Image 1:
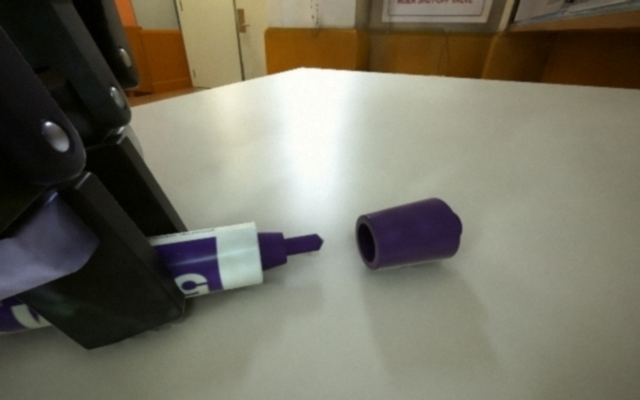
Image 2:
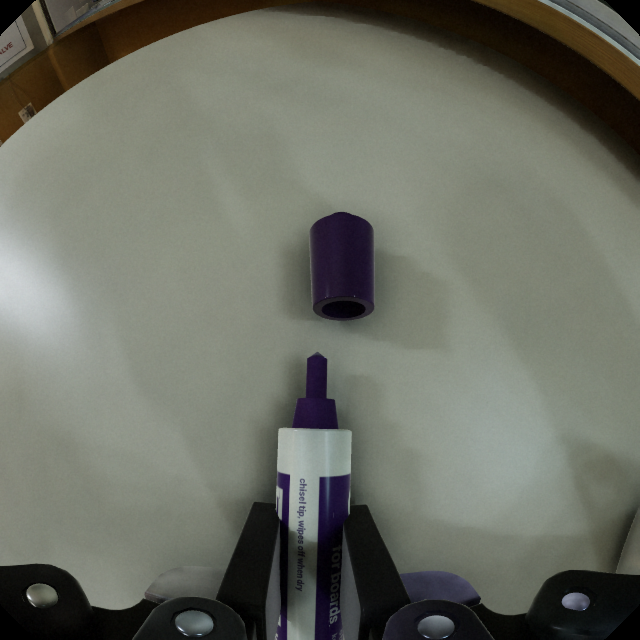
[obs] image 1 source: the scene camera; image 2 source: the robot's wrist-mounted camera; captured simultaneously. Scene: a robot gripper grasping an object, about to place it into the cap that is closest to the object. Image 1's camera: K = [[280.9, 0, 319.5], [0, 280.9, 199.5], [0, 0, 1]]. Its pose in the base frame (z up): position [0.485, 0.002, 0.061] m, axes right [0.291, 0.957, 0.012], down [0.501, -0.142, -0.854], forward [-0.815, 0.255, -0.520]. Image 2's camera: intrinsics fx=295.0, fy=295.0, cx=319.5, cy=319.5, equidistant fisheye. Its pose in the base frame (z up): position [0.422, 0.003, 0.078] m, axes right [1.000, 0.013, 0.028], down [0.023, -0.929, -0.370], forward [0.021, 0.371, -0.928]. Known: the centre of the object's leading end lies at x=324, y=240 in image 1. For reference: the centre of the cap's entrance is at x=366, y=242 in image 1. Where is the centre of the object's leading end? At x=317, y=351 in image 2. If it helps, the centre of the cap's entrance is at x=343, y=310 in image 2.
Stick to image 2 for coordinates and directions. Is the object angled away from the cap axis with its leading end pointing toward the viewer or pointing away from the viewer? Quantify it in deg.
away, 1 degree

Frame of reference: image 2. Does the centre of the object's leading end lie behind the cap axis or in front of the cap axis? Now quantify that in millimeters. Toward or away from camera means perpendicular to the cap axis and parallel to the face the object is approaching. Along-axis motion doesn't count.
behind, 1.5 mm

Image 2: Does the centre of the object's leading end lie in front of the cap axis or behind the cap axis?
behind

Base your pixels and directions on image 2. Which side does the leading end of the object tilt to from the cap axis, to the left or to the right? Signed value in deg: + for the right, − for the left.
+1
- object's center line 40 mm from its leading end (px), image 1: x=177, y=265
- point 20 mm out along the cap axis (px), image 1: x=297, y=256
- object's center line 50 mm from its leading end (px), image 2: x=311, y=553
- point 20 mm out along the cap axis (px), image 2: x=344, y=389
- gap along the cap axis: 10.4 mm
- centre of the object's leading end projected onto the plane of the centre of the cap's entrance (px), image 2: x=318, y=312
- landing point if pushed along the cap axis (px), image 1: x=356, y=234

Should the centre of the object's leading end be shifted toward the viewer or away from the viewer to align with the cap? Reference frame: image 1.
toward

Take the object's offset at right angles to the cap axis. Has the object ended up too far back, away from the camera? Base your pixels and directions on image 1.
Yes
